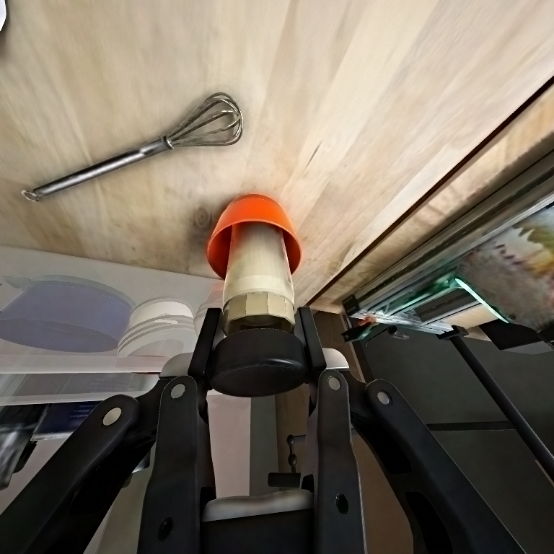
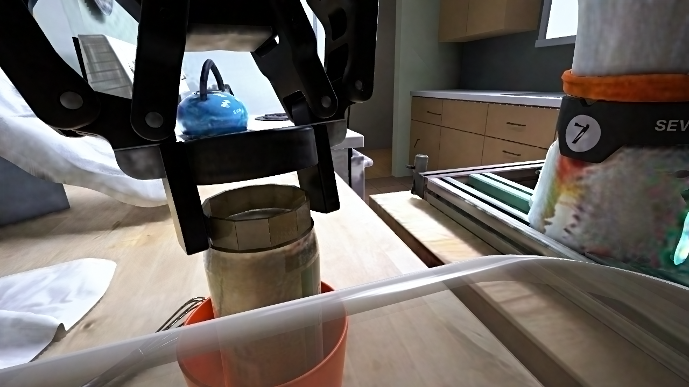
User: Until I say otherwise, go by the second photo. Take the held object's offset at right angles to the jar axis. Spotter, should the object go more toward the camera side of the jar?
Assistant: No
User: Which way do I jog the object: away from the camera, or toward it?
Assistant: away
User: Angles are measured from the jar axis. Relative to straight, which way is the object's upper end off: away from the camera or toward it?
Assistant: Its upper end is off away from the camera.
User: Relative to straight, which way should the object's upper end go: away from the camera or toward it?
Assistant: Its upper end should go toward the camera.
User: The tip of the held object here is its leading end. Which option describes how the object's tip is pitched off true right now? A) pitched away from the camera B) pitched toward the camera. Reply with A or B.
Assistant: B
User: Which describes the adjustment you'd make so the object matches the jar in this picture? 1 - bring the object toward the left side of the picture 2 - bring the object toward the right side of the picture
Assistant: 1
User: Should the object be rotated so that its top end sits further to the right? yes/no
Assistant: yes
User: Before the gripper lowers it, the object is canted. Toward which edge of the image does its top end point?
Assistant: Left
